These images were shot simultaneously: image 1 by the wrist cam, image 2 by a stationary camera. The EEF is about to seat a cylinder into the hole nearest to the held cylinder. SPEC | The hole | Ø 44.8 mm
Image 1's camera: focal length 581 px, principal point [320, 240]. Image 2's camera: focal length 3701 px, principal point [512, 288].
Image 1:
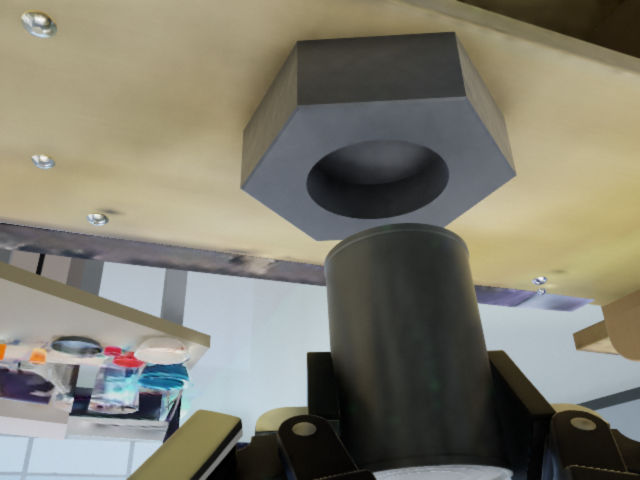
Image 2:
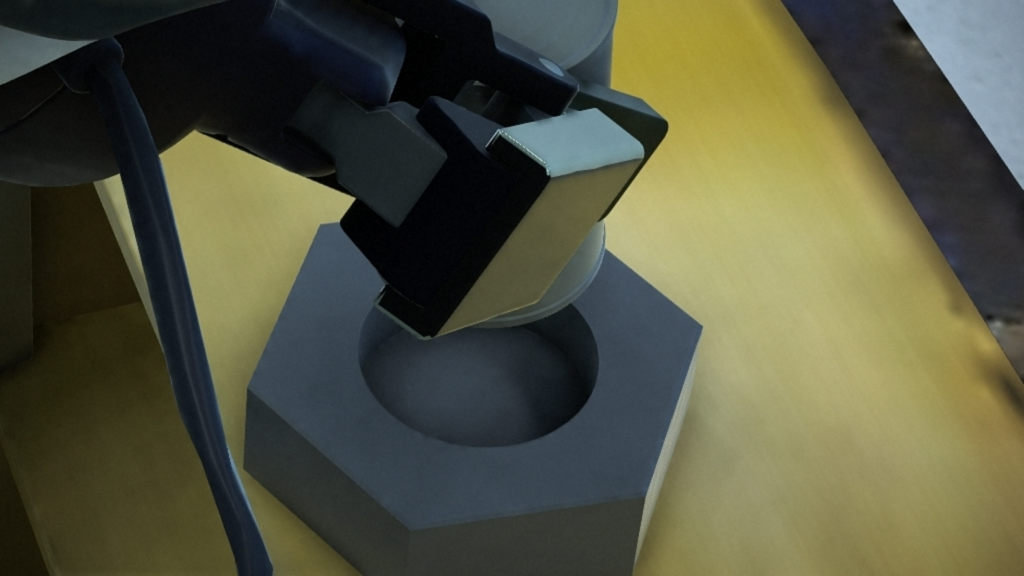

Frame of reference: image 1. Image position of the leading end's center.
[395, 262]
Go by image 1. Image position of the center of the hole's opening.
[377, 183]
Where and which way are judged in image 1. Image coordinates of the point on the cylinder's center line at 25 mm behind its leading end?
[405, 340]
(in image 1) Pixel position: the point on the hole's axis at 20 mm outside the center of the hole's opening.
[381, 239]
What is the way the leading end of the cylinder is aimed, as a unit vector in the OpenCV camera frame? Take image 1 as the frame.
[-0.04, -0.85, 0.52]
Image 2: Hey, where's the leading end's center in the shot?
[486, 238]
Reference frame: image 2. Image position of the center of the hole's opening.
[478, 354]
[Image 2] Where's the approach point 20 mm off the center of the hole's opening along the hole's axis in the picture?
[487, 281]
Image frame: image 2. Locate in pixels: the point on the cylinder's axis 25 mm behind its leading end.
[488, 144]
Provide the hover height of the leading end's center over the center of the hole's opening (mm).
26
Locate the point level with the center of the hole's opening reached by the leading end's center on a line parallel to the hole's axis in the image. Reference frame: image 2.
[475, 335]
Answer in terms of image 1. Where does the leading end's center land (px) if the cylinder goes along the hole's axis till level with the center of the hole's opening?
[388, 187]
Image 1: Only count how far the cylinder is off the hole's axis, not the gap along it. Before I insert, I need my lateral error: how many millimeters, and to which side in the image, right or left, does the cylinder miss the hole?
4 mm, right
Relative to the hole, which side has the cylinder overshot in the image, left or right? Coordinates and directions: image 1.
Right
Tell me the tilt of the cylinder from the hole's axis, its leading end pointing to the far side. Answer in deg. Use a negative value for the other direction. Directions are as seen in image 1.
3
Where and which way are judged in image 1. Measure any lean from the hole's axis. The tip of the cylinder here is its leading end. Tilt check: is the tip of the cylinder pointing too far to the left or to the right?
left
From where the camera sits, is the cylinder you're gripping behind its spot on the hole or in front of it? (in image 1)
Behind
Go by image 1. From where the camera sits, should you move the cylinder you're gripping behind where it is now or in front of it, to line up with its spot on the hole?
In front
